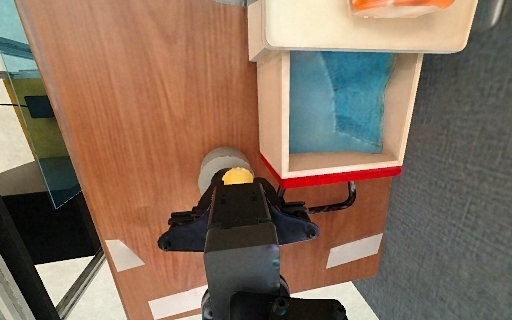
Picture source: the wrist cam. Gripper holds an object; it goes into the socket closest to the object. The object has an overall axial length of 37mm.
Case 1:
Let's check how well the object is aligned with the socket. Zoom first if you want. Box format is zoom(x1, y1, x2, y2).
zoom(190, 120, 290, 220)
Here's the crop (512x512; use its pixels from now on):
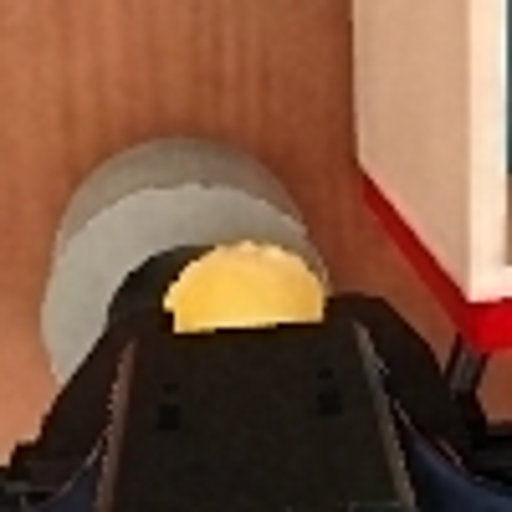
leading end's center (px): (244, 311)
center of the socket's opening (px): (191, 322)
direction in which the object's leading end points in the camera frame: [-0.12, -0.37, 0.92]
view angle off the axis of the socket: 24°
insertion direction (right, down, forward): [-0.18, -0.30, 0.94]
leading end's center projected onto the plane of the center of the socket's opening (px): (242, 306)

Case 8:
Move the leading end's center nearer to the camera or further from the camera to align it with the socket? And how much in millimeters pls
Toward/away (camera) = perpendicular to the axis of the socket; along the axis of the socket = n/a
further, 1 mm

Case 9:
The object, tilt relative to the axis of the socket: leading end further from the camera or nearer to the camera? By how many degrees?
nearer, 4°

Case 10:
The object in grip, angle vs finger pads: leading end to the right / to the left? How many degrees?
Unclear from this view: probably between 32° left and 18° right. I'd look again from closer, or from another side.

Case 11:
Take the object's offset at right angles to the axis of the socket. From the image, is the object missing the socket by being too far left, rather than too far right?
No

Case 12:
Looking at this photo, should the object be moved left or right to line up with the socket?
It should be moved left.
